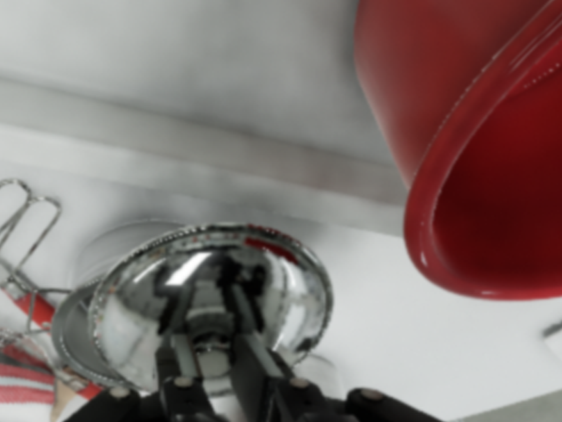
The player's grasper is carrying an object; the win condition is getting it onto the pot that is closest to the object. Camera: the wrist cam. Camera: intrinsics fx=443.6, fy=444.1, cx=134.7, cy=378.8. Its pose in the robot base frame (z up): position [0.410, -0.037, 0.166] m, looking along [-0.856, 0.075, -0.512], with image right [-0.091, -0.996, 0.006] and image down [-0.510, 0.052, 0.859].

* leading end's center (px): (207, 326)
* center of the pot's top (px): (153, 342)
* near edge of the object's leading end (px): (207, 221)
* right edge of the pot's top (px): (258, 334)
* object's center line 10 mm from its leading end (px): (209, 345)
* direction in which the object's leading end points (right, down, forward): [0.00, -0.79, 0.62]
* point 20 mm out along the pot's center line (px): (154, 377)
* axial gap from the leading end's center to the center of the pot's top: 17.5 mm
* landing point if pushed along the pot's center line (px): (203, 293)

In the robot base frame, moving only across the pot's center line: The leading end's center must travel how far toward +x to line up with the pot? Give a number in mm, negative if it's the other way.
-33.2

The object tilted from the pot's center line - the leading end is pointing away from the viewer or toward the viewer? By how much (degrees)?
7 degrees away

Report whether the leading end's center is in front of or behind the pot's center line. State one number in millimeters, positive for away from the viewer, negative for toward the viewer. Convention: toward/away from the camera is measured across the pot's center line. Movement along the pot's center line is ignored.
-32.5

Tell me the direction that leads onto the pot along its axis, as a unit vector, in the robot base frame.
[0.00, 0.00, -1.00]

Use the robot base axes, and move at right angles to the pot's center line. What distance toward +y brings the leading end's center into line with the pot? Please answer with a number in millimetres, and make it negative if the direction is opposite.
22.8

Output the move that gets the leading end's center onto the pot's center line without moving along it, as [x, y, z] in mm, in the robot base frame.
[-33.2, 22.8, 0.0]
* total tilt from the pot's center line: 7 degrees
